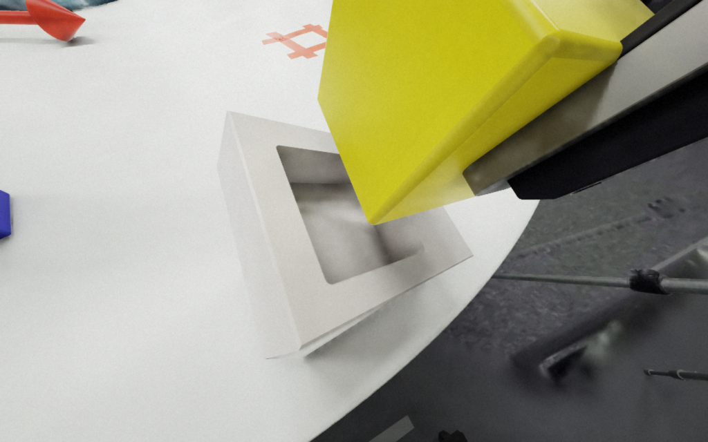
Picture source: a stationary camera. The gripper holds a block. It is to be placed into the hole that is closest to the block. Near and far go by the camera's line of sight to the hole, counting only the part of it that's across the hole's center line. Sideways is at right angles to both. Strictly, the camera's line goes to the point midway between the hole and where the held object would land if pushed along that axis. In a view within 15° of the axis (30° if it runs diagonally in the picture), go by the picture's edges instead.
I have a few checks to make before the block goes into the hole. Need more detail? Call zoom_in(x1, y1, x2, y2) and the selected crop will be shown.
zoom_in(180, 0, 590, 410)
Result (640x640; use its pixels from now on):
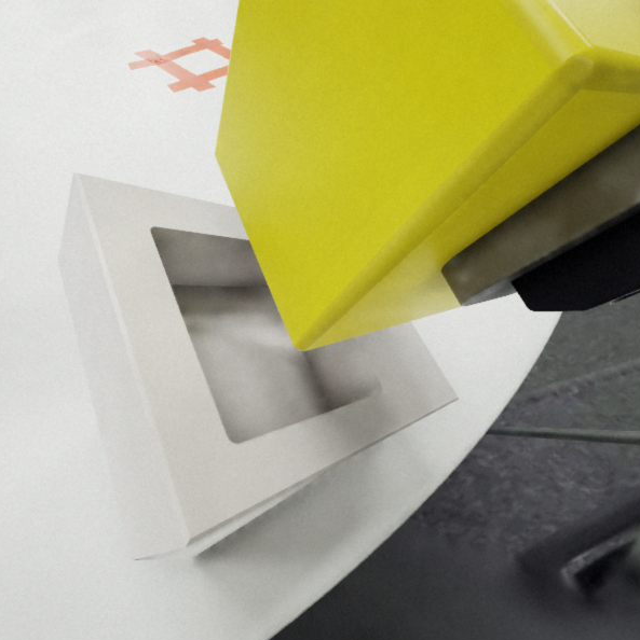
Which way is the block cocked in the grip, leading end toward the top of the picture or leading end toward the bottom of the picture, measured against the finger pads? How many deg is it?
0°
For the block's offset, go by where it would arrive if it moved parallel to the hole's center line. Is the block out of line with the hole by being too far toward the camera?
No
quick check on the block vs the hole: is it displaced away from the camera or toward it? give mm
away from the camera, 13.6 mm
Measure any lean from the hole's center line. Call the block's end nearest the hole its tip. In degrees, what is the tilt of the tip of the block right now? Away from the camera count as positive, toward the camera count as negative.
+20°
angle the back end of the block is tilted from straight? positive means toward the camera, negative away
+20°
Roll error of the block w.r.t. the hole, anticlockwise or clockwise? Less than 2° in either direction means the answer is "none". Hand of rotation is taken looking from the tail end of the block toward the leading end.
none
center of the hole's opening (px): (279, 317)
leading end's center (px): (348, 232)
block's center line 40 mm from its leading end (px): (500, 20)
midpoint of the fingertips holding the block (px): (388, 162)
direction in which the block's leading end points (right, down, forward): [-0.28, 0.38, 0.88]
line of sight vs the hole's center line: 52°
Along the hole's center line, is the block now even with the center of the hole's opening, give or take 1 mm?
no
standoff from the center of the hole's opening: 21.4 mm
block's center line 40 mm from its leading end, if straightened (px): (533, 41)
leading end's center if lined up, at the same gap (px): (338, 259)
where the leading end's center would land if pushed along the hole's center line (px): (294, 288)
